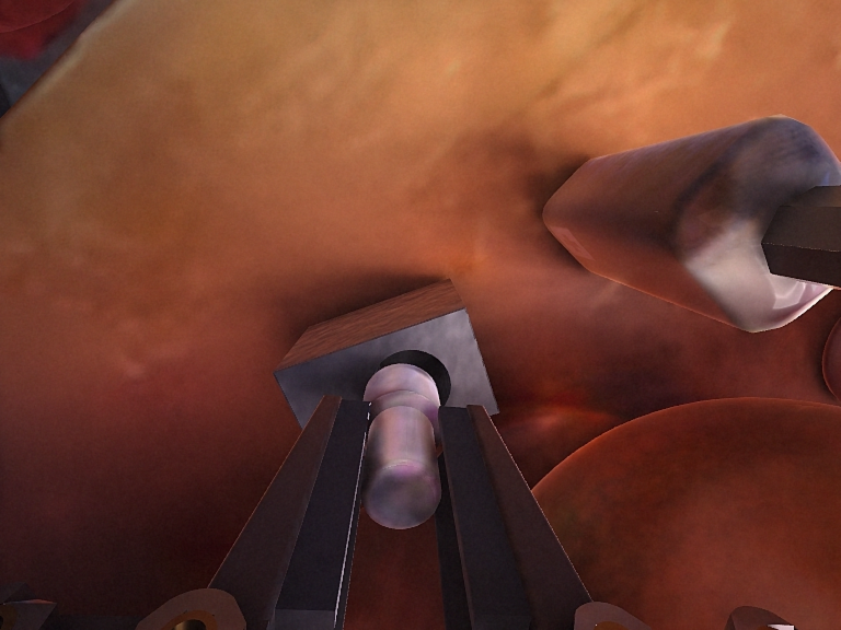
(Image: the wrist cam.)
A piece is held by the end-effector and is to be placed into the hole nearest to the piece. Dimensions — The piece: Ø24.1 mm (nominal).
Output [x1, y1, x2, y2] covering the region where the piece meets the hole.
[230, 240, 520, 530]
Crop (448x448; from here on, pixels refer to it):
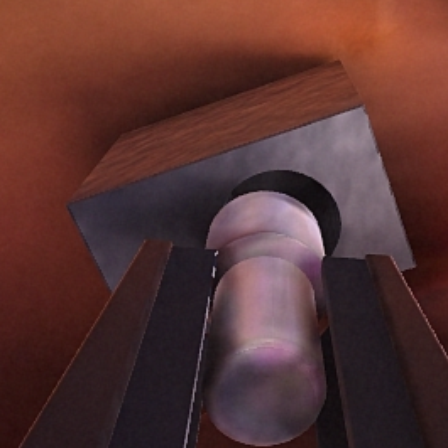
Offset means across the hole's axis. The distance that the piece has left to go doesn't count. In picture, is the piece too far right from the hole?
No
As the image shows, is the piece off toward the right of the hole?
No
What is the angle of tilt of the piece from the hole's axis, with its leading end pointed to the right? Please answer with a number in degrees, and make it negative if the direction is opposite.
-1
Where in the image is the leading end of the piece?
[264, 241]
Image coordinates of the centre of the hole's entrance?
[280, 226]
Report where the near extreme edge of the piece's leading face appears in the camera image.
[265, 189]
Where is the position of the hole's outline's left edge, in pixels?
[218, 226]
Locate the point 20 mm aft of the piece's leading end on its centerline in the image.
[264, 294]
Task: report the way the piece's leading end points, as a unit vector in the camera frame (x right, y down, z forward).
[-0.05, -0.27, 0.96]
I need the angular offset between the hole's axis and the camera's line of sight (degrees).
27
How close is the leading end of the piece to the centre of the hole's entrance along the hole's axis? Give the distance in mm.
5 mm
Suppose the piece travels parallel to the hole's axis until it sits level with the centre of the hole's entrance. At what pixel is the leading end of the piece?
[265, 229]
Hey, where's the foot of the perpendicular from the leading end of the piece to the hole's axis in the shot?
[280, 238]
